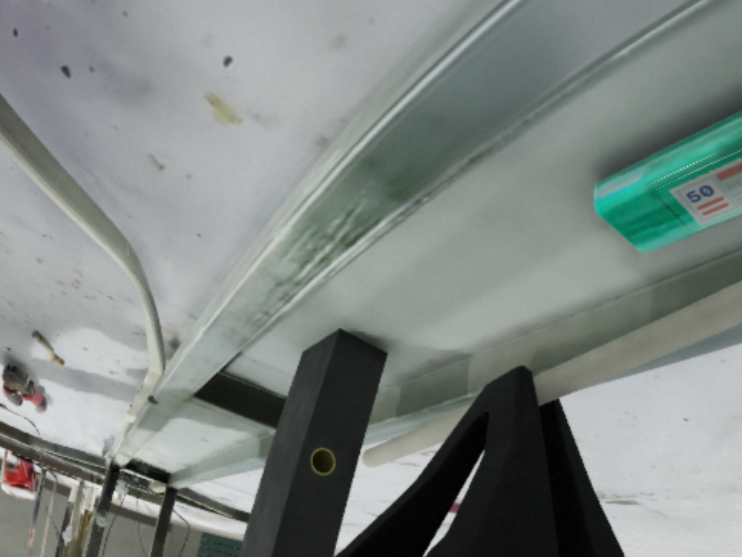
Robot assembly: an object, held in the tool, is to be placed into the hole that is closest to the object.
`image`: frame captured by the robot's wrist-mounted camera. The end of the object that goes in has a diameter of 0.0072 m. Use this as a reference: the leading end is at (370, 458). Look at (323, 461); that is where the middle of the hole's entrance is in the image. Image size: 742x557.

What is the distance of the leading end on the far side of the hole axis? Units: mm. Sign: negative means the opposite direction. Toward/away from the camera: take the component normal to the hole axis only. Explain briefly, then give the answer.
Leading end at (370, 458), hole at (323, 461)
Gap along the axis ≈ 29.7 mm
Pushed straight in, it lands at (334, 464)
Its miss has a component of 10.8 px farther from the camera
Scale that way ≈ 2.16 px/mm
Offset = 10.8 / 2.16 = 5.0 mm
=> 5.0

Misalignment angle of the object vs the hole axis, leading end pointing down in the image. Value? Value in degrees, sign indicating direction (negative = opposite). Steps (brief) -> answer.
Leading end at (370, 458)
50 mm back along its center line: (446, 428)
If it were straight, that would be at (453, 443)
The difference has a component of 16.2 px up in the image
At about 3.37 px/mm, that's 16.2 / 3.37 = 4.8 mm
Its rear end leans asin(4.8 / 50) = 6° that way, so its leading end points down in the image
=> 6

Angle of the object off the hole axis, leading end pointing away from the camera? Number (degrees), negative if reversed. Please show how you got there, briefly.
If it were straight, the object would be seen about 30° from end-on
It's seen about 29° from end-on
Its rear end leans 30 - 29 = 1° closer to the camera, so its leading end points farther from the camera
=> 1
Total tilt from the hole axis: 6 degrees
